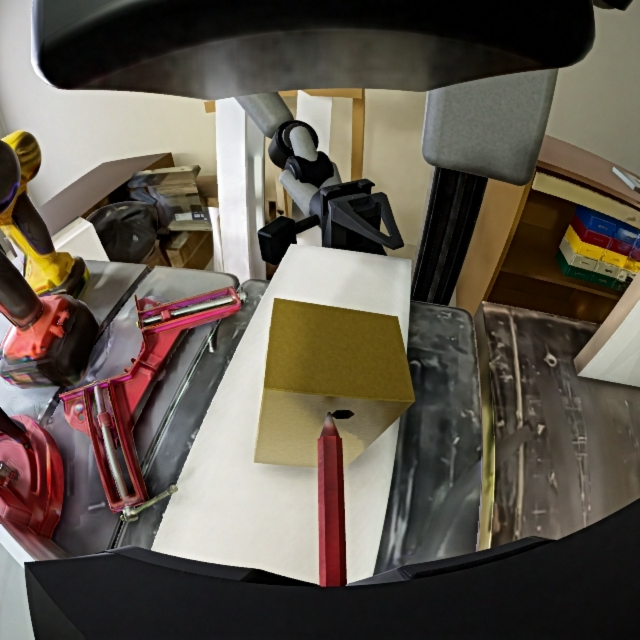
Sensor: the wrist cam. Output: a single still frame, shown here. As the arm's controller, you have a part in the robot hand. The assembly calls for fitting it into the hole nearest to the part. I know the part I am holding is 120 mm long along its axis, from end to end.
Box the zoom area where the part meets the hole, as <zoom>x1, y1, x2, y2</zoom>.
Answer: <zoom>260, 360, 390, 490</zoom>
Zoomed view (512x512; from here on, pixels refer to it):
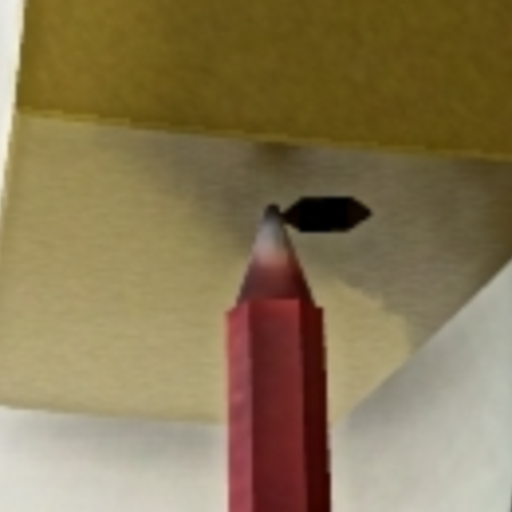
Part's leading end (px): (271, 202)
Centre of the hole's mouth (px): (325, 215)
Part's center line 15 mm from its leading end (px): (276, 366)
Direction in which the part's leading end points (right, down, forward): [-0.01, -0.81, 0.59]
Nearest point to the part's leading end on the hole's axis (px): (326, 229)
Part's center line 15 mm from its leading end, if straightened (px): (275, 361)
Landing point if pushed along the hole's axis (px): (271, 188)
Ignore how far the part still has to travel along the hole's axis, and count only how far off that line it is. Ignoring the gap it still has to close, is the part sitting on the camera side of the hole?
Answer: Yes
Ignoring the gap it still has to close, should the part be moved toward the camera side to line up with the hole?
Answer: No
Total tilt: 6°
